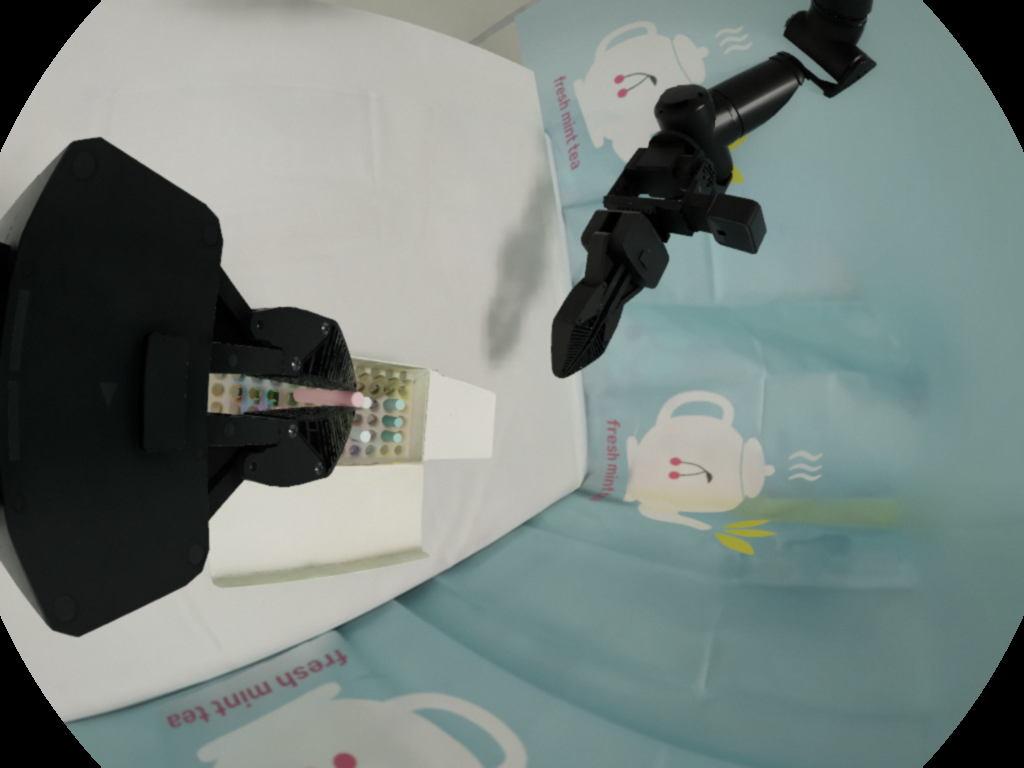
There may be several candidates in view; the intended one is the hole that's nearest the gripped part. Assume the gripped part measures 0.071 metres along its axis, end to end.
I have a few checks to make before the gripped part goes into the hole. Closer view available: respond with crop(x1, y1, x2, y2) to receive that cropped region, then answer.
crop(240, 330, 340, 430)
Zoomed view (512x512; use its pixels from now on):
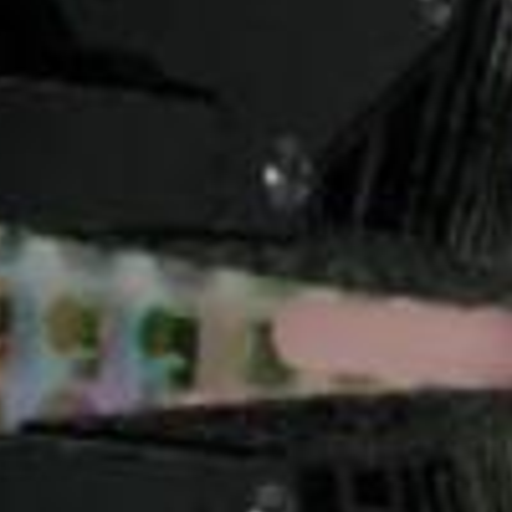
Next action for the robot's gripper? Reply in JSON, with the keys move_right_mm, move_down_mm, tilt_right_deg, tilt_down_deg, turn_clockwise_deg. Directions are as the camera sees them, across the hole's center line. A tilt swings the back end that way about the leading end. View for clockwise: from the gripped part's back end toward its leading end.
{"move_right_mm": 2.3, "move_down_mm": 2.1, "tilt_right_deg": -9, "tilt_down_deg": 0, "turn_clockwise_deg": 0}
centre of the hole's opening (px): (261, 344)
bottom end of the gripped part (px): (302, 335)
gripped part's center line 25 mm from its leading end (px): (391, 341)
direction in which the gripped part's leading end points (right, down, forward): [-0.84, -0.01, 0.55]
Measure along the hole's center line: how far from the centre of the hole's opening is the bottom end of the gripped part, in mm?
Hard to tell from nearly end-on: probably 18 to 48 mm. A side view would settle it.
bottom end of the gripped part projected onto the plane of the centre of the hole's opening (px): (246, 329)
